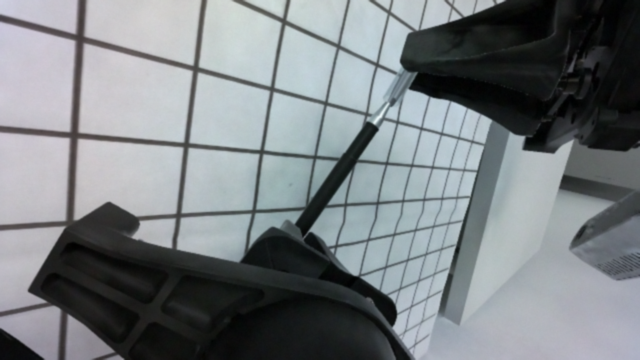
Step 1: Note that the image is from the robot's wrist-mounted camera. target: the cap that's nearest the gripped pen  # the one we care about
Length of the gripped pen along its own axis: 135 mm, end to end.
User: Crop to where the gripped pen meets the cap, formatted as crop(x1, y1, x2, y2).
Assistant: crop(320, 60, 420, 160)
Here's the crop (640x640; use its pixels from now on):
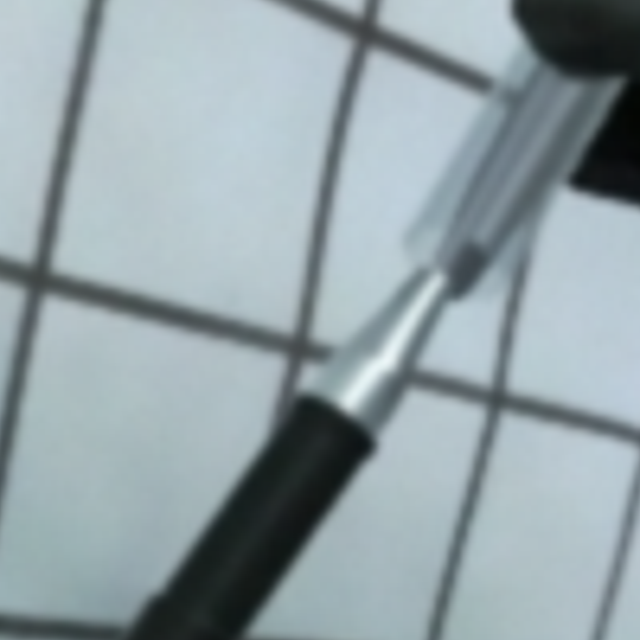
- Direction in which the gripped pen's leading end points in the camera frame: [0.57, -0.82, 0.00]
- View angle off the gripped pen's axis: 72°
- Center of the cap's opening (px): (453, 263)
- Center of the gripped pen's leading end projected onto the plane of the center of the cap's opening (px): (441, 270)
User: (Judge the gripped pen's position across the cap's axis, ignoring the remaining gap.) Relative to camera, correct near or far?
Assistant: Near
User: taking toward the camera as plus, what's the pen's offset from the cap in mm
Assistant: -2 mm
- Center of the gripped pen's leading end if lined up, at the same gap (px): (449, 269)
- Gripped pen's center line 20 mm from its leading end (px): (306, 464)
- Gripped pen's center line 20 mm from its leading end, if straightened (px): (328, 462)
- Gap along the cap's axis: 1 mm
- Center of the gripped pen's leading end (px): (437, 275)
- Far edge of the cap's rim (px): (440, 286)
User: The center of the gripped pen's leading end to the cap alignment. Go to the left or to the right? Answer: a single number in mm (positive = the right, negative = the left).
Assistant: 1
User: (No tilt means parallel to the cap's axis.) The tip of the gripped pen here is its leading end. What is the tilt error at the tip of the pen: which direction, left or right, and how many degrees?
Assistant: Right, 5°
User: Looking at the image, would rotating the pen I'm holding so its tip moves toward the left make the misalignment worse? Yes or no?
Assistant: No
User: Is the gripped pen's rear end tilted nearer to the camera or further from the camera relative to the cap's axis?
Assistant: Further
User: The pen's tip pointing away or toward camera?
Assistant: toward
